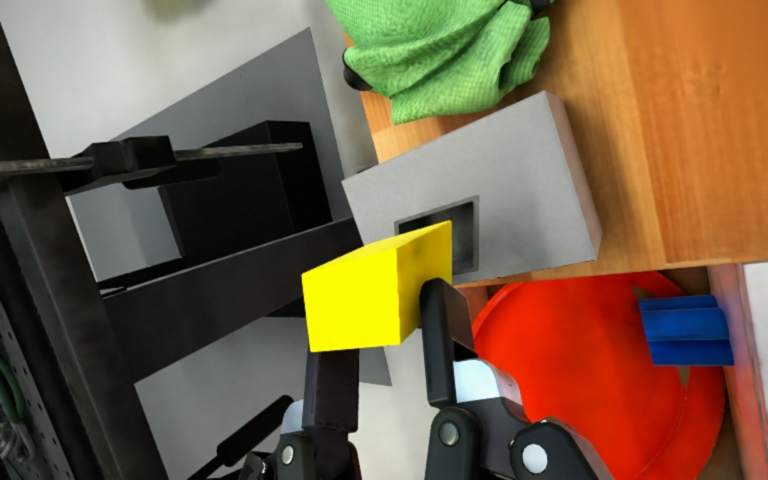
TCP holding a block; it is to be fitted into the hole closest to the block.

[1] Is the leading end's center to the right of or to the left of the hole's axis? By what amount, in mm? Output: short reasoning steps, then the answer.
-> Leading end at (408, 267), hole at (434, 244)
Gap along the axis ≈ 32.8 mm
Pushed straight in, it lands at (441, 246)
Its miss has a component of 7.2 px right
Scale that way ≈ 1.98 px/mm
Offset = 7.2 / 1.98 = 3.6 mm
Answer: Right, 3.6 mm
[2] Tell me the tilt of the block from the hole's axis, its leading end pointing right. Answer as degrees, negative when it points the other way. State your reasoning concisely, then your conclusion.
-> Leading end at (408, 267)
30 mm back along its center line: (366, 295)
If it were straight, that would be at (366, 295)
The difference has a component of 0.0 px left
At about 2.58 px/mm, that's 0.0 / 2.58 = 0.0 mm
Its back end leans asin(0.0 / 30) = 0° that way
Answer: 0
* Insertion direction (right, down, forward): [0.52, -0.24, 0.82]
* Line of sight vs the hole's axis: 29°
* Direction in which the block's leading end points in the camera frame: [0.52, -0.24, 0.82]
